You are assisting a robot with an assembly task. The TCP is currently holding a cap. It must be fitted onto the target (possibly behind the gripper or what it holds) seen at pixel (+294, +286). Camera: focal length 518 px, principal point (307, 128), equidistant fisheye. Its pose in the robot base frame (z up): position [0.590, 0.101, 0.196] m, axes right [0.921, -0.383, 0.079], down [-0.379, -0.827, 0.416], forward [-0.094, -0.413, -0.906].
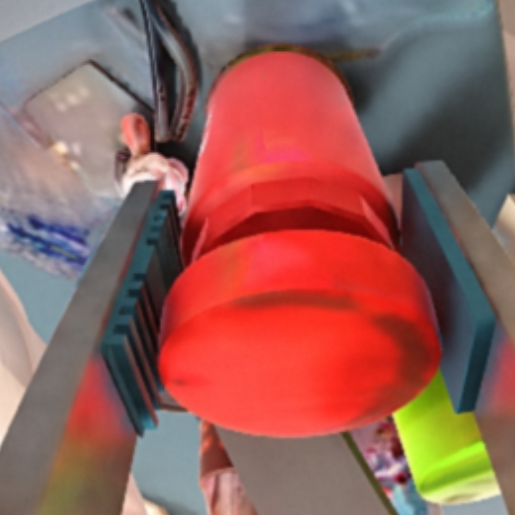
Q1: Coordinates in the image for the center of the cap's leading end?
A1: (297, 324)

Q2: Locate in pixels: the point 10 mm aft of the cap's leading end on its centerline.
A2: (300, 371)

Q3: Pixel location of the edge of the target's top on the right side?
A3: (397, 275)

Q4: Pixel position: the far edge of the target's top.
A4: (301, 353)

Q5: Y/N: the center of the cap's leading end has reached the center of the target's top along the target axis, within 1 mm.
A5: no

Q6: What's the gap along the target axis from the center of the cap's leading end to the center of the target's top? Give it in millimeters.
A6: 12.0 mm

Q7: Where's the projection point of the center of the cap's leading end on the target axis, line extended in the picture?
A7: (299, 330)

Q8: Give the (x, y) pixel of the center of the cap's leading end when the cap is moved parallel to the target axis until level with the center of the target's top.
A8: (293, 280)

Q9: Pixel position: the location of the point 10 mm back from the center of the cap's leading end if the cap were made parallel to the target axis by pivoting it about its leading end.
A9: (301, 367)

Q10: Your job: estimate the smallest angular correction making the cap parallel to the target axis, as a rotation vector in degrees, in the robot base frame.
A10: [-5, 3, 0]

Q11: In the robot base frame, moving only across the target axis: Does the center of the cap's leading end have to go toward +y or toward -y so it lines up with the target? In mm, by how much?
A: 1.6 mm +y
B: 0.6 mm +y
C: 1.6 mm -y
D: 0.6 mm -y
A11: C

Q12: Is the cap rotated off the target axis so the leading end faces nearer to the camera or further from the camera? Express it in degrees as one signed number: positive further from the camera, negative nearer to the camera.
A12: -6

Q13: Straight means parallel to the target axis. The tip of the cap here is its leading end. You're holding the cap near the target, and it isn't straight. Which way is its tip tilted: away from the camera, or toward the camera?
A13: toward

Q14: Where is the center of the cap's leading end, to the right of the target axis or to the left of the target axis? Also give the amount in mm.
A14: 0.1 mm left

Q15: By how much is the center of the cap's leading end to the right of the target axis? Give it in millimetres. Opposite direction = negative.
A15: -0.1

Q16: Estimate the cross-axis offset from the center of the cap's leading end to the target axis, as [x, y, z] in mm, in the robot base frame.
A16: [-0.5, -1.6, 0.0]

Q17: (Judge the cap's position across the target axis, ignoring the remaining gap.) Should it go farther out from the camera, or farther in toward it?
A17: Farther out from the camera, 1.7 mm.

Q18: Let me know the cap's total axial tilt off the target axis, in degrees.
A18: 6
